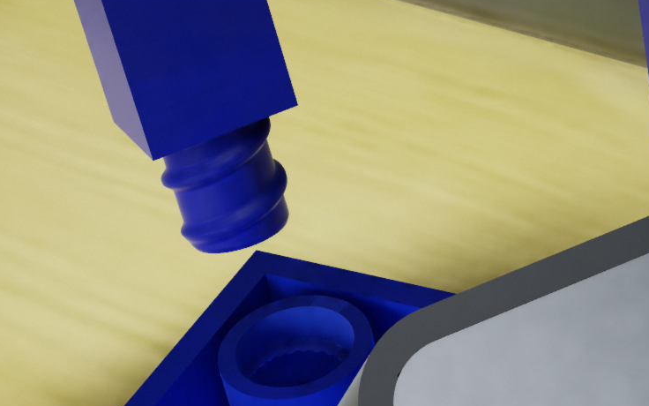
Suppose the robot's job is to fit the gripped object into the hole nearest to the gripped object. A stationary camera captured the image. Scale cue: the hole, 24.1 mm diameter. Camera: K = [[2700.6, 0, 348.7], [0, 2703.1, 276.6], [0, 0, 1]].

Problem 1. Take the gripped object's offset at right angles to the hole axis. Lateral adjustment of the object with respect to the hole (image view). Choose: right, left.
Right
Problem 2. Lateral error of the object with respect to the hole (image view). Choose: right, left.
Left
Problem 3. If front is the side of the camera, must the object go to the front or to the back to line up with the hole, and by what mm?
To the front, 2.2 mm.
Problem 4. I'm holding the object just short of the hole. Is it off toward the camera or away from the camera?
It's off away from the camera.
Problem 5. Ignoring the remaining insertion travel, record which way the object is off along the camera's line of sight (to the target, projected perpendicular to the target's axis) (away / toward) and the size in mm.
Away, 2.2 mm
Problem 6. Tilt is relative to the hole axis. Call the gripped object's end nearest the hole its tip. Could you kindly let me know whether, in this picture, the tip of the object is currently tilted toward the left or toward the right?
The tip is tilted toward the right.
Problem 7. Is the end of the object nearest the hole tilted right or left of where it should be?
right
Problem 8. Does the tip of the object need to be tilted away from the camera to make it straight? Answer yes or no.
yes
